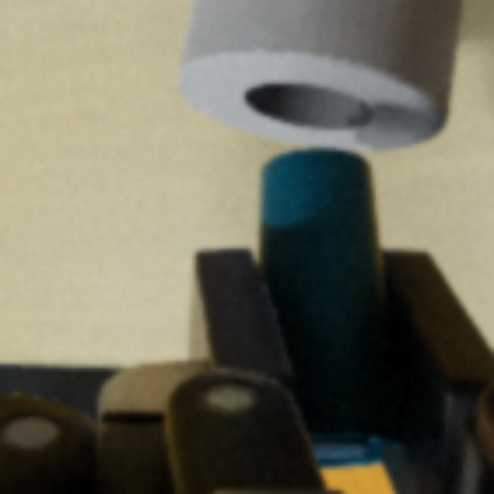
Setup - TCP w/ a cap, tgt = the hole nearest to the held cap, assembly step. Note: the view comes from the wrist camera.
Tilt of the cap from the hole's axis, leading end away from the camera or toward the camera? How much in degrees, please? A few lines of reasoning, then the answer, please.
If it were straight, the cap would be seen about 74° from end-on
It's seen about 67° from end-on
Its rear end leans 74 - 67 = 7° toward the camera, so its leading end points away from the camera
Answer: 7° away

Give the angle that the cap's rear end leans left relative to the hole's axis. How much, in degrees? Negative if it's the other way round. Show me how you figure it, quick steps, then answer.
Leading end at (315, 169)
30 mm back along its center line: (325, 407)
If it were straight, that would be at (277, 408)
The difference has a component of 46.1 px right
At about 8.62 px/mm, that's 46.1 / 8.62 = 5.3 mm
Its rear end leans asin(5.3 / 30) = 10° that way, so its leading end points left
Answer: -10
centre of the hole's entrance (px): (309, 107)
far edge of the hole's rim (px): (306, 127)
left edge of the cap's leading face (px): (259, 169)
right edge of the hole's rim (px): (376, 117)
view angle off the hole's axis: 71°
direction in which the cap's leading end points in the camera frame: [0.02, -0.92, 0.40]
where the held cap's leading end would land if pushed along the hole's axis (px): (326, 100)
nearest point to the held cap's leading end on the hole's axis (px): (298, 174)
